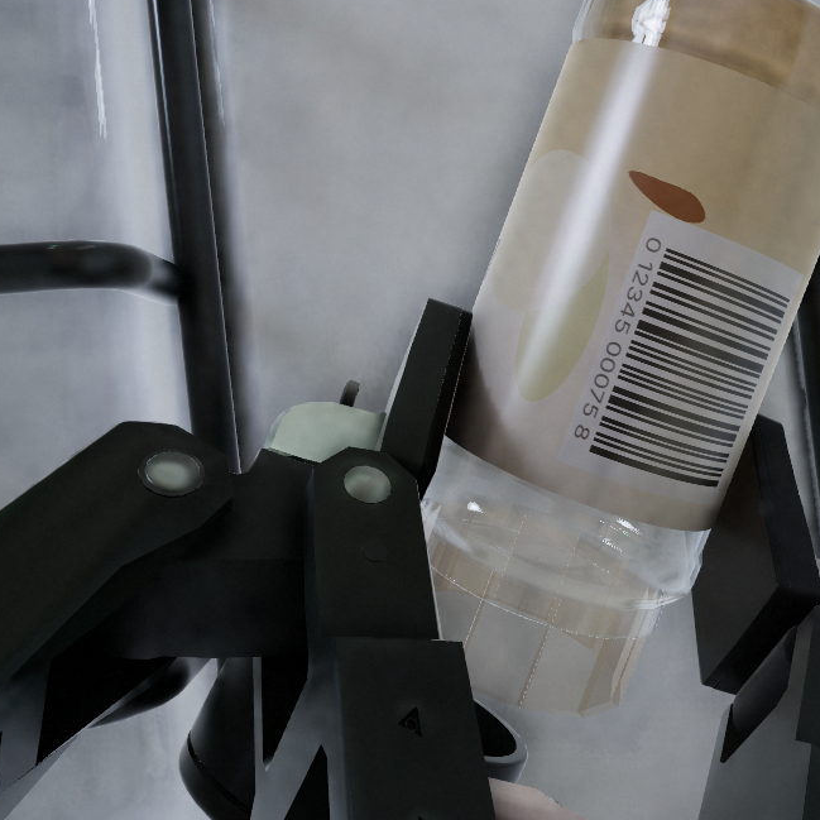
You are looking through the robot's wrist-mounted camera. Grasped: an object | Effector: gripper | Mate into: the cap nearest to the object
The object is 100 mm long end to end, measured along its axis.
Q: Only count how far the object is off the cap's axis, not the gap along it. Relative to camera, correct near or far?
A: Near
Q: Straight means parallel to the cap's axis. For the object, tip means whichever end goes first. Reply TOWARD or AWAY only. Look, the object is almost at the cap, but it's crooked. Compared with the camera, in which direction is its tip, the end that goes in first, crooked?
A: AWAY
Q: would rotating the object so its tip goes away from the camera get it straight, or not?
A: no
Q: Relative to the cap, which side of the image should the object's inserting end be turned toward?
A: Left
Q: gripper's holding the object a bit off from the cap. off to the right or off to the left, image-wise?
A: to the right
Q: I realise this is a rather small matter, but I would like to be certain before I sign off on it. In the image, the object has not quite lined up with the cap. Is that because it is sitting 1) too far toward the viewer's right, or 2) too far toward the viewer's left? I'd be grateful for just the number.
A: 1
